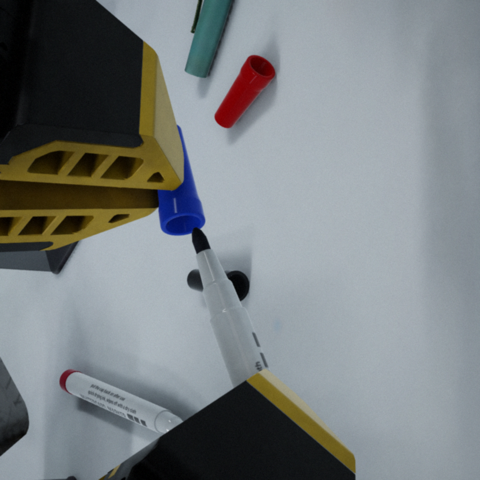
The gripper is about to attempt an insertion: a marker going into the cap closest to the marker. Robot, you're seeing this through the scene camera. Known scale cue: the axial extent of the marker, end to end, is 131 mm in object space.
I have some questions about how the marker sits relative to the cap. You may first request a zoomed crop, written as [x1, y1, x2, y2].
[110, 200, 250, 340]
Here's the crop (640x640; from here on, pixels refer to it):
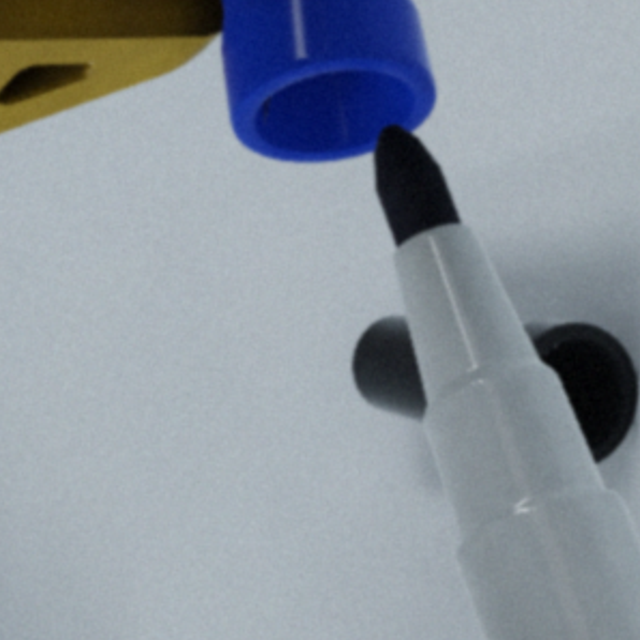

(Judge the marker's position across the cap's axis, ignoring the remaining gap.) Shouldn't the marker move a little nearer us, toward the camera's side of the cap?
No

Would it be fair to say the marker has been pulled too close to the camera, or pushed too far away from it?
pulled

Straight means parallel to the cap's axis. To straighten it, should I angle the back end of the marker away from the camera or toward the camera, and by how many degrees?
Toward the camera, 7 degrees

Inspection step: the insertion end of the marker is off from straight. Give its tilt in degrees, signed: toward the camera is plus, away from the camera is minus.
7°

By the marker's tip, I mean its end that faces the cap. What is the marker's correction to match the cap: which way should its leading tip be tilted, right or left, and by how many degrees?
Right, 9 degrees

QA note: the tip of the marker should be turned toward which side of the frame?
Right

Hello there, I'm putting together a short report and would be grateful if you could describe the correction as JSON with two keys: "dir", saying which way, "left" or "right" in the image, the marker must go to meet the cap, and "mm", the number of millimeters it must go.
{"dir": "left", "mm": 3.3}
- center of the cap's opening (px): [335, 113]
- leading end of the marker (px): [389, 127]
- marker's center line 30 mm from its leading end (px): [542, 539]
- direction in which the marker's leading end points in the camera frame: [-0.34, -0.88, 0.34]
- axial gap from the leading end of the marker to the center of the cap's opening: 2.8 mm
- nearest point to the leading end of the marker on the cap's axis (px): [341, 149]
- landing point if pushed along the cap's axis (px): [382, 91]
